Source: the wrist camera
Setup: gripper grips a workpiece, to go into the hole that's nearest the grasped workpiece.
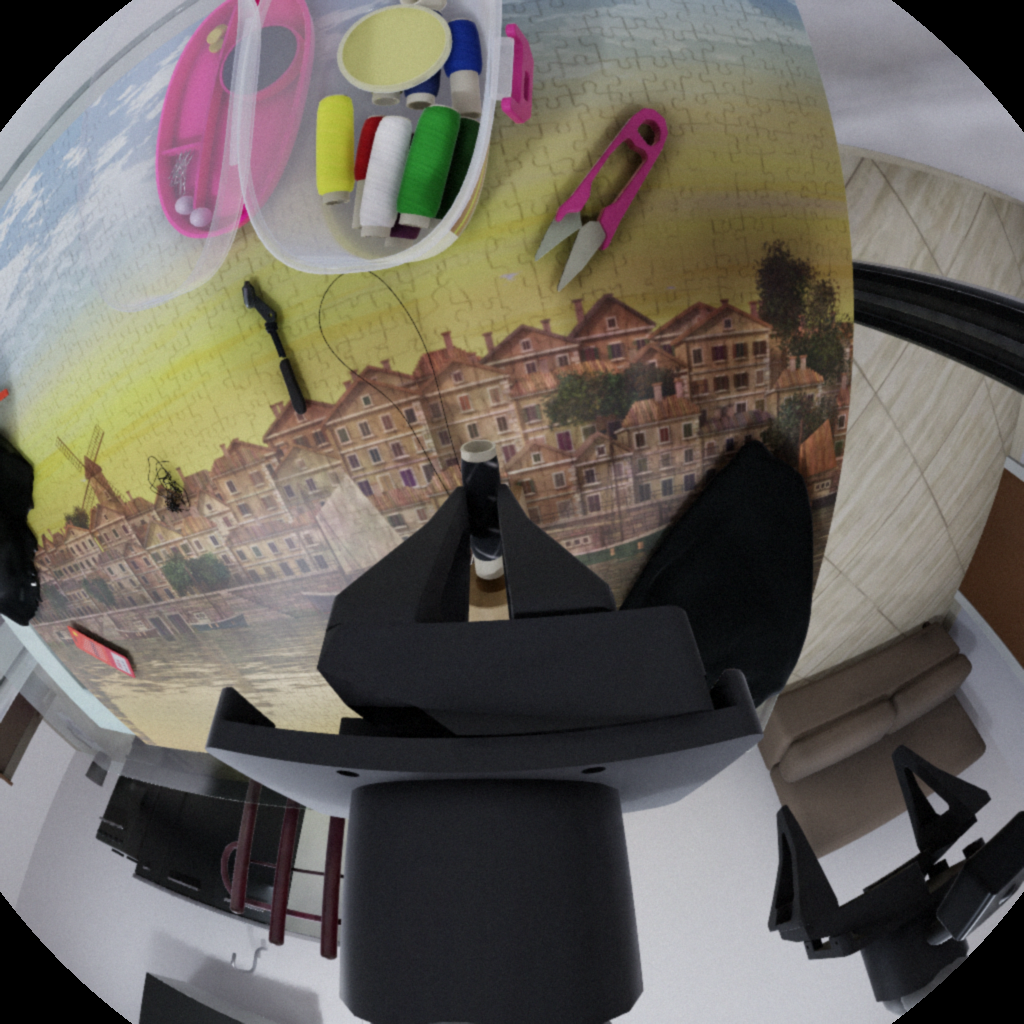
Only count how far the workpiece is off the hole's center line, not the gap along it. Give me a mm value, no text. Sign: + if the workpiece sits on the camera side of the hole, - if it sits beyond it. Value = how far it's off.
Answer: -2.0

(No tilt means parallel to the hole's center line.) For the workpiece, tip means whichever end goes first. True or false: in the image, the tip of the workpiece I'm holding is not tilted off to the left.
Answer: False

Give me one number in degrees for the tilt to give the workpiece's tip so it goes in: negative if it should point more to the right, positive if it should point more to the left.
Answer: -8.9°

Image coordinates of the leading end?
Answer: (490, 569)

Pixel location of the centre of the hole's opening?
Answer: (494, 578)

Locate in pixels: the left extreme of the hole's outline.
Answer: (475, 584)

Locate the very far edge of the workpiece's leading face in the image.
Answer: (487, 560)

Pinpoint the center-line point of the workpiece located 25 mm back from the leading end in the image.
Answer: (485, 516)

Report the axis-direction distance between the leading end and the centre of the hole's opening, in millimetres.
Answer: 3.4

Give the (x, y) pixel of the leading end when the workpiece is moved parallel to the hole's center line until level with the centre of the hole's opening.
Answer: (492, 576)
